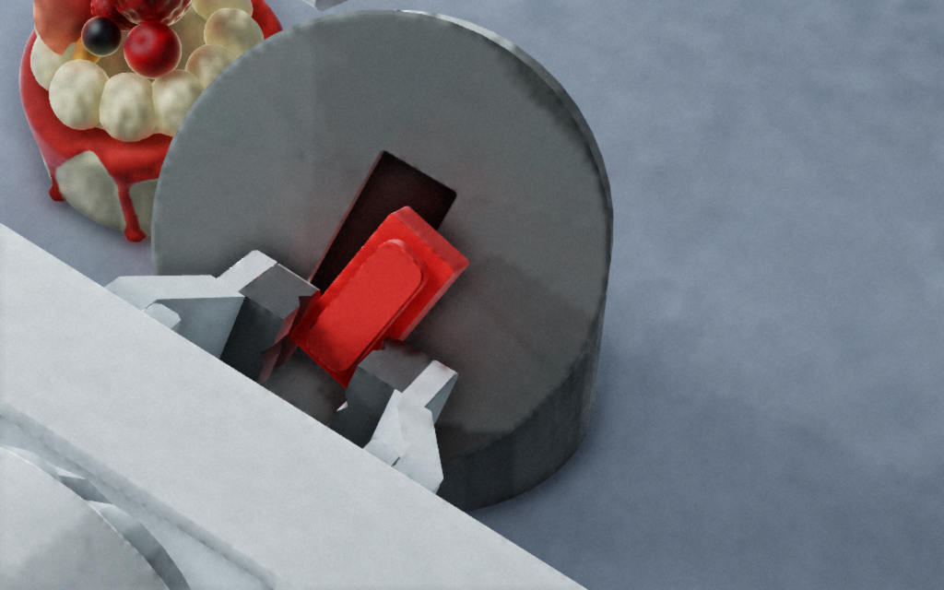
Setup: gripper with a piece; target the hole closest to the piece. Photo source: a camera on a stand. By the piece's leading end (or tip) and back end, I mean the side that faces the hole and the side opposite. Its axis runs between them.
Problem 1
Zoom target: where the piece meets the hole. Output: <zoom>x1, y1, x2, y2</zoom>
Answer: <zoom>90, 70, 610, 590</zoom>
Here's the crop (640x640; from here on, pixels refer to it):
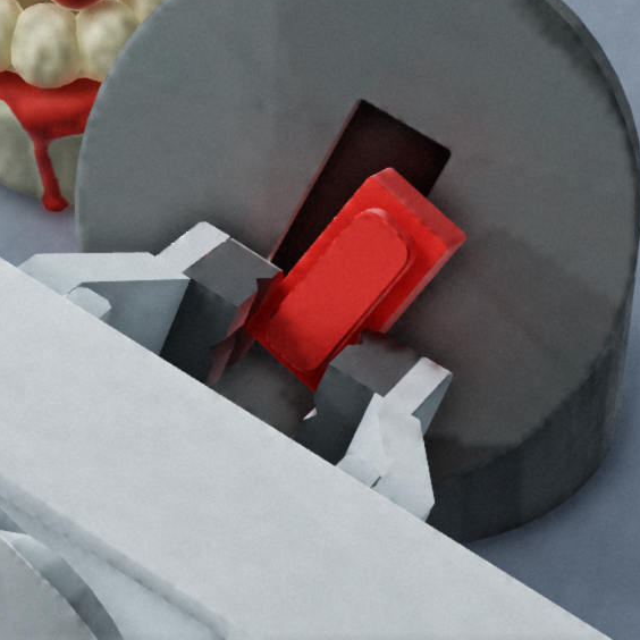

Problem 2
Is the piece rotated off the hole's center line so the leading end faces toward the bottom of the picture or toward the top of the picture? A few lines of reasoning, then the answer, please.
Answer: Leading end at (365, 276)
10 mm back along its center line: (344, 288)
If it were straight, that would be at (356, 285)
The difference has a component of 2.6 px toward the bottom of the picture
At about 6.66 px/mm, that's 2.6 / 6.66 = 0.4 mm
Its back end leans asin(0.4 / 10) = 2° that way, so its leading end points toward the top of the picture
Answer: Up

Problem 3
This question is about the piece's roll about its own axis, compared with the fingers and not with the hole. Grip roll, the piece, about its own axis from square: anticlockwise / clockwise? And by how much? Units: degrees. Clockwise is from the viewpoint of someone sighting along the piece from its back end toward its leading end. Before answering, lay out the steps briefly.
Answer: Across its leading end, its midline runs from (326, 241) to (403, 311)
Square in the fingers, that would run from (320, 249) to (409, 303)
So it's rolled about 12° clockwise
Answer: Clockwise, 12 degrees

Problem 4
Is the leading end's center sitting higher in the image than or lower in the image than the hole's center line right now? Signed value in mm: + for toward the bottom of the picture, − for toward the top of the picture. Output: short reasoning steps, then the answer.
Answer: Leading end at (365, 276), hole at (354, 214)
Gap along the axis ≈ 5.8 mm
Pushed straight in, it lands at (369, 271)
Its miss has a component of 56.7 px toward the bottom of the picture
Scale that way ≈ 6.42 px/mm
Offset = 56.7 / 6.42 = 8.8 mm
Answer: +8.8

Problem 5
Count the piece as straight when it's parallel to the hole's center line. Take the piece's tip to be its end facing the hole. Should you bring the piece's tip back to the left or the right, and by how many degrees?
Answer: The left, 10°

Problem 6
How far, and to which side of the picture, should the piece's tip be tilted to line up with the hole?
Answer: 10° to the left

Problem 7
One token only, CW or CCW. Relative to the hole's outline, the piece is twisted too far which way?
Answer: CW

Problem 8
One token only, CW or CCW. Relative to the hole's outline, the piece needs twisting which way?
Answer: CCW

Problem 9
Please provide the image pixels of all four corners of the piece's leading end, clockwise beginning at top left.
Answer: (389, 165), (468, 236), (341, 385), (264, 315)

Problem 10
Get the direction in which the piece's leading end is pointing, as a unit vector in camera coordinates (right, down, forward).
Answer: [0.26, -0.18, 0.95]
